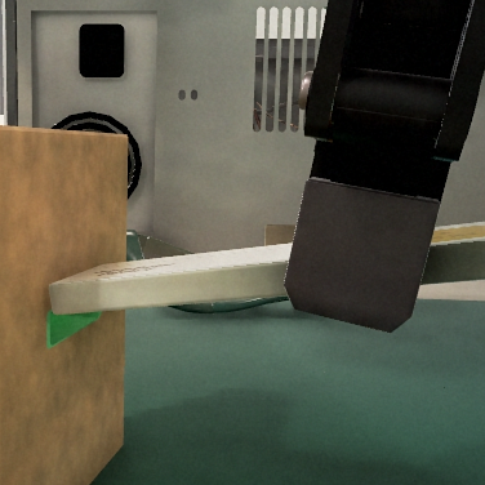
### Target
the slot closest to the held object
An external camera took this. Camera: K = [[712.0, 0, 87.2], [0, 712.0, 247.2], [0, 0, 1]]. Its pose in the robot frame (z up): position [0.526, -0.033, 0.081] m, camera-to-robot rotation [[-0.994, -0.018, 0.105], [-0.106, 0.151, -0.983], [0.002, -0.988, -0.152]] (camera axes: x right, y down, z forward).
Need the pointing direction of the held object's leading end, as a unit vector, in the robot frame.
[0.94, -0.29, -0.18]
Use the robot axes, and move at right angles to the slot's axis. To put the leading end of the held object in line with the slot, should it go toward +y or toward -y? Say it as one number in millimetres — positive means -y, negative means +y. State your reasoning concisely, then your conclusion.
Move toward the bottom of the picture ≈ 5.5 mm, along [0.06, 0.23, -0.97]
Move further from the camera ≈ 6.7 mm, along [-0.26, -0.94, -0.24]
y: 5.5 × 0.23 + 6.7 × -0.94 = -5.0 mm
Answer: 5.0
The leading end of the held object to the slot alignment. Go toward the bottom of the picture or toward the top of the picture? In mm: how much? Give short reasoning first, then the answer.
Leading end at (82, 286), slot at (81, 312)
Gap along the axis ≈ 2.5 mm
Pushed straight in, it lands at (71, 285)
Its miss has a component of 26.2 px toward the top of the picture
Scale that way ≈ 4.8 px/mm
Offset = 26.2 / 4.8 = 5.5 mm
Answer: 5.5 mm down
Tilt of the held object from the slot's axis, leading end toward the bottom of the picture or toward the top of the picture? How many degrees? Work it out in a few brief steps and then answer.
Leading end at (82, 286)
50 mm back along its center line: (340, 260)
If it were straight, that would be at (342, 307)
The difference has a component of 46.0 px toward the top of the picture
At about 5.66 px/mm, that's 46.0 / 5.66 = 8.1 mm
Its back end leans asin(8.1 / 50) = 9° that way, so its leading end points toward the bottom of the picture
Answer: 9 degrees down
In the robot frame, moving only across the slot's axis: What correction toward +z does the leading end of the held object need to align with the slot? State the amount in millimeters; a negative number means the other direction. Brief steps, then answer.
Move toward the bottom of the picture ≈ 5.5 mm, along [0.06, 0.23, -0.97]
Move further from the camera ≈ 6.7 mm, along [-0.26, -0.94, -0.24]
z: 5.5 × -0.97 + 6.7 × -0.24 = -6.9 mm
Answer: -6.9
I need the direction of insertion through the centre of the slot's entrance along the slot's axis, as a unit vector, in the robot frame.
[0.96, -0.27, 0.00]
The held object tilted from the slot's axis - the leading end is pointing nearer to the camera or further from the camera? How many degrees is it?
4 degrees further
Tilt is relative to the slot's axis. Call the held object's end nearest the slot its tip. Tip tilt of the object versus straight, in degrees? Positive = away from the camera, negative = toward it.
+4°
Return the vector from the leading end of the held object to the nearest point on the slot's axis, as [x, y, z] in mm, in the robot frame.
[-1.4, -5.0, -6.9]
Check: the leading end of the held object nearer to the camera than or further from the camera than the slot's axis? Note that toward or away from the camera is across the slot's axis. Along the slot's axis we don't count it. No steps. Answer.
nearer
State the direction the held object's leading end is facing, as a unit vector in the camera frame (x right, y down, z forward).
[-0.90, 0.11, 0.41]
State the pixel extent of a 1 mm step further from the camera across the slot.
1.7
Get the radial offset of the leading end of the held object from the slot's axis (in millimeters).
8.6
